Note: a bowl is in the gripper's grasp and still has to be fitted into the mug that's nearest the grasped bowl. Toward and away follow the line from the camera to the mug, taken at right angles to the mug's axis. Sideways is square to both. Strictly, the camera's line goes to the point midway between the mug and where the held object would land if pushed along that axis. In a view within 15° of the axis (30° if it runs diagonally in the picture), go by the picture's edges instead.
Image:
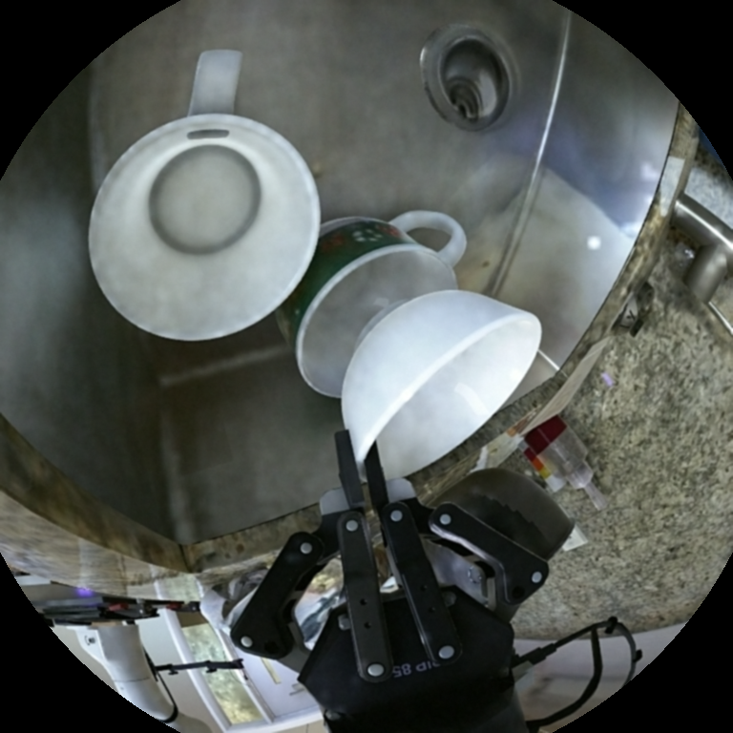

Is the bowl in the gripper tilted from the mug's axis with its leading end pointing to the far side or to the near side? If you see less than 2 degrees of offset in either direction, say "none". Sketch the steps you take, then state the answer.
If it were straight, the bowl would be seen about 55° from end-on
It's seen about 54° from end-on
Its tail end leans 55 - 54 = 1° to the near side, so its leading end points to the far side
=> none
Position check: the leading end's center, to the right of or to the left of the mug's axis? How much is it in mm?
1.6 mm right
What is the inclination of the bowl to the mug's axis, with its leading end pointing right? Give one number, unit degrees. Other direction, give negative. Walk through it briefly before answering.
Leading end at [396, 339]
50 mm back along its center line: [444, 394]
If it were straight, that would be at [443, 395]
The difference has a component of 1.4 px right
At about 1.79 px/mm, that's 1.4 / 1.79 = 0.8 mm
Its tail end leans asin(0.8 / 50) = 1° that way, so its leading end points left
=> -1
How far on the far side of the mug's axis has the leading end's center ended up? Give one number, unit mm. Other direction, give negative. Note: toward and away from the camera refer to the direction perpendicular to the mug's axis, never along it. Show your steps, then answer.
Leading end at [396, 339], mug at [387, 333]
Gap along the axis ≈ 3.3 mm
Pushed straight in, it lands at [393, 336]
Its miss has a component of 5.5 px to the far side
Scale that way ≈ 0.93 px/mm
Offset = 5.5 / 0.93 = 5.9 mm
=> 5.9
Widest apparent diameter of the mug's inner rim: 178 px
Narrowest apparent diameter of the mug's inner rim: 114 px
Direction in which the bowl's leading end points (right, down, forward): [-0.49, -0.65, 0.58]
